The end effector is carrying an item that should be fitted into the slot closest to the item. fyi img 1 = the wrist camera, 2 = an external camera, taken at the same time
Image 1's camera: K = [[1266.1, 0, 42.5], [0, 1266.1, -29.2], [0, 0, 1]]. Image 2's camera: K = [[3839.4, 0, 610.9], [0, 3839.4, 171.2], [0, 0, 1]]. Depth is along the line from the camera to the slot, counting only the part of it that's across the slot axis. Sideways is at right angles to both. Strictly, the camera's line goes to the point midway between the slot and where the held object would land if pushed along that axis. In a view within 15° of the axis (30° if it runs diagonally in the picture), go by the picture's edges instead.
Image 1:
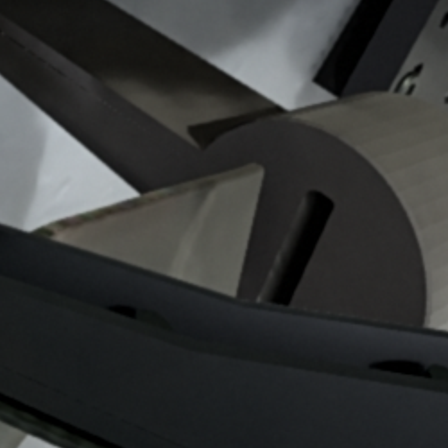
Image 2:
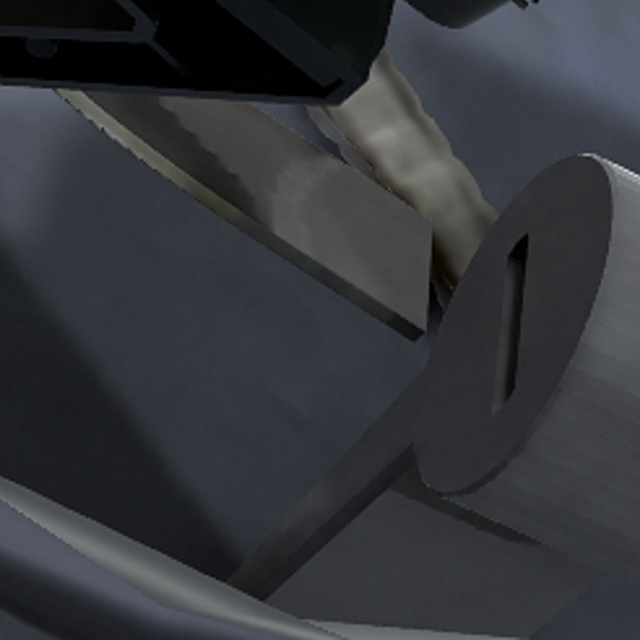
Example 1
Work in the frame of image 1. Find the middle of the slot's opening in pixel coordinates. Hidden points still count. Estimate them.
(289, 266)
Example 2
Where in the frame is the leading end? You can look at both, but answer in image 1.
(242, 241)
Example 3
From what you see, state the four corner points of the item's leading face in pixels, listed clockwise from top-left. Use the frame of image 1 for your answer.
(250, 161), (265, 167), (233, 320), (219, 313)
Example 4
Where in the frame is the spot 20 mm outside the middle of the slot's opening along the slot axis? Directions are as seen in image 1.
(197, 304)
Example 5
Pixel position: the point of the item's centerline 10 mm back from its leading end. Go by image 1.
(199, 259)
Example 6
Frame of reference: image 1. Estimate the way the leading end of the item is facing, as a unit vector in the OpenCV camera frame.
[0.63, -0.04, 0.78]
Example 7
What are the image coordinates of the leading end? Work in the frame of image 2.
(428, 283)
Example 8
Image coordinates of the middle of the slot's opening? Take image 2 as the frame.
(511, 321)
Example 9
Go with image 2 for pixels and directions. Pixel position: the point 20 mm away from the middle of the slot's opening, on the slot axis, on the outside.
(342, 242)
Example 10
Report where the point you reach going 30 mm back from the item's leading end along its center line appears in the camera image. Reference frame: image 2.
(182, 144)
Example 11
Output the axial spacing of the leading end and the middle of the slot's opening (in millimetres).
8 mm
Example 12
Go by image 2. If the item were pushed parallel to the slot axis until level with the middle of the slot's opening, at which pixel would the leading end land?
(495, 315)
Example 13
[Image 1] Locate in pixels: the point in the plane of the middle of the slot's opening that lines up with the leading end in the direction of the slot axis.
(278, 228)
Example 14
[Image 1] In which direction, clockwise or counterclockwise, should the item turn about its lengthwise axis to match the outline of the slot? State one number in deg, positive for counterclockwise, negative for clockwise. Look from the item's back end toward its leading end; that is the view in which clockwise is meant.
-13
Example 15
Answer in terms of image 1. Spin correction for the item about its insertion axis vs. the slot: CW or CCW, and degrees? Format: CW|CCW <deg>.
CW 13
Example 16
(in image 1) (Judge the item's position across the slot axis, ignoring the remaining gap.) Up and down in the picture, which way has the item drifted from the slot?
Up
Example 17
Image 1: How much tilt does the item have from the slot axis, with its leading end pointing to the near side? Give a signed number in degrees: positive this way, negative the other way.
-4
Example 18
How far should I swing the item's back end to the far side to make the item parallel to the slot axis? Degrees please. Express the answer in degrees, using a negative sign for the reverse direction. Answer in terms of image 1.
4
